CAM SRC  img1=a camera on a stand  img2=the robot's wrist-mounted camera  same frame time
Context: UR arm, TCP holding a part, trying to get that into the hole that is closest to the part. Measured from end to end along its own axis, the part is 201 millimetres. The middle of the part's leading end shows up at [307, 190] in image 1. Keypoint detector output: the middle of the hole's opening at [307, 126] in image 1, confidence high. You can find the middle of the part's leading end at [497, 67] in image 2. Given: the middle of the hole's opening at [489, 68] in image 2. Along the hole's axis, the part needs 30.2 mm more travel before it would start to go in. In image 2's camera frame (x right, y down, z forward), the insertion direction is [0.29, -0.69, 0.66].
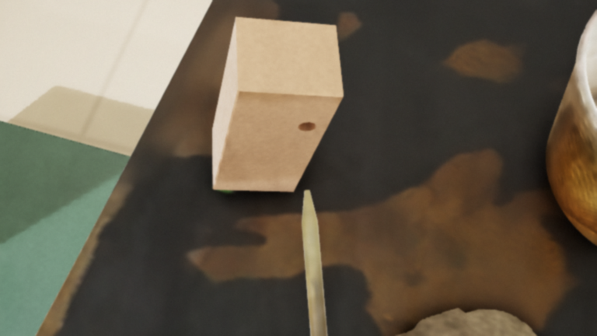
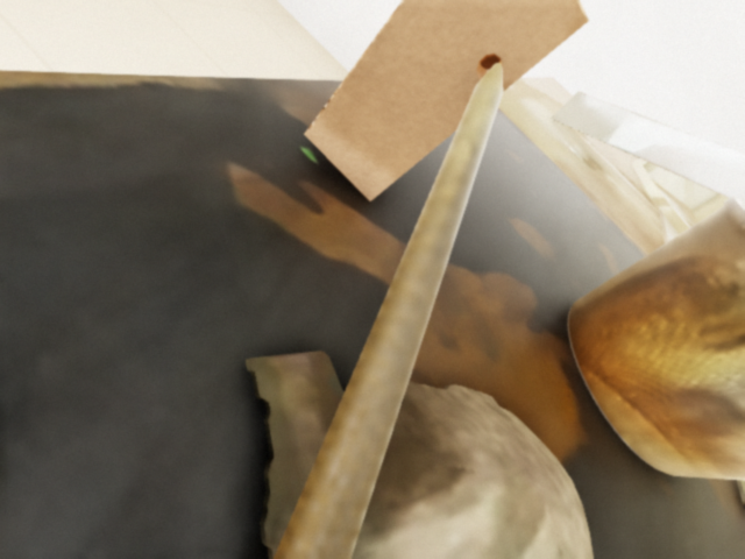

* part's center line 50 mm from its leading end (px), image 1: [319, 327]
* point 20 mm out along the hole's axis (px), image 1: [310, 171]
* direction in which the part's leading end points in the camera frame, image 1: [-0.09, -0.97, 0.21]
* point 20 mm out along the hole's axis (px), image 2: [487, 86]
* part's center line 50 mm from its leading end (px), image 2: [440, 223]
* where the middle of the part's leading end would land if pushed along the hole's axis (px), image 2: [498, 43]
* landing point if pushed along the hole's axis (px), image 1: [301, 120]

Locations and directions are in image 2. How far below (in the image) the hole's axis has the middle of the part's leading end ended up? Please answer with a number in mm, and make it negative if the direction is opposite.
-6.1

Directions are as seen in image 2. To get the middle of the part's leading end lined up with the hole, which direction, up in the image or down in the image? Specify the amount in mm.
down, 6.1 mm

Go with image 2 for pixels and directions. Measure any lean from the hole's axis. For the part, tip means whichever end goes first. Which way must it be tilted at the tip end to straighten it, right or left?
left

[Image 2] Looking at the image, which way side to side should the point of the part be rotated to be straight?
Left

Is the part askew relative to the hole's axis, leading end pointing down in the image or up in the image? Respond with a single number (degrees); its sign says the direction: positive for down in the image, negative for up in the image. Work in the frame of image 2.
-12

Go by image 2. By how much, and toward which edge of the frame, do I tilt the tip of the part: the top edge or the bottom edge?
12° toward the bottom edge

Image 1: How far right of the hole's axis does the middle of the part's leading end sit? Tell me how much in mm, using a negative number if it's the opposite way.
-2.0

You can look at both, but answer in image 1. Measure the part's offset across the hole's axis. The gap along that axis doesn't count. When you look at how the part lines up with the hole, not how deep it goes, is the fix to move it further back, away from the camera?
Yes

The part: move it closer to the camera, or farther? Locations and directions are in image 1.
Farther
